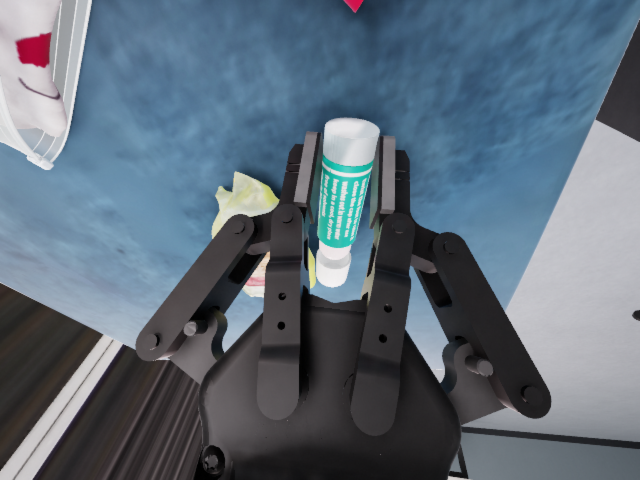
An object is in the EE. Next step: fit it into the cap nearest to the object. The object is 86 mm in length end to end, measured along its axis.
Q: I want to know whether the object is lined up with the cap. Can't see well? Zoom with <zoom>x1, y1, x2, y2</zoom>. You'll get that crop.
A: <zoom>250, 140, 420, 310</zoom>
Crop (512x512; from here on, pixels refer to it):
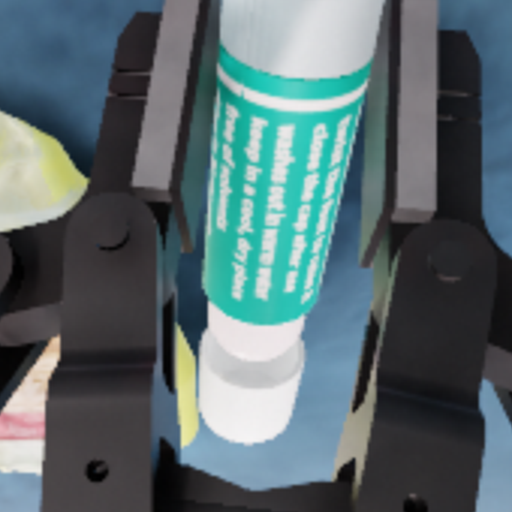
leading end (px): (253,331)
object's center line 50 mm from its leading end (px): (279,157)
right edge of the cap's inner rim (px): (298,354)
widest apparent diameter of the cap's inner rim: 90 px
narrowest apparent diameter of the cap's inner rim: 68 px
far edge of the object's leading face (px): (257,303)
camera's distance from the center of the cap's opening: 18.0 cm
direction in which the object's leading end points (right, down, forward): [-0.06, 0.70, 0.72]
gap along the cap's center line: 8.2 mm
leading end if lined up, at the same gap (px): (255,325)
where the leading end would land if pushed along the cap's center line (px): (250,353)
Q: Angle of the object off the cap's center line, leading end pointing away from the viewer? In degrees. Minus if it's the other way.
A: 0
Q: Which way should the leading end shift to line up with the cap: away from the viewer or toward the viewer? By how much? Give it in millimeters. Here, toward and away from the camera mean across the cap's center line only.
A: away, 1.9 mm
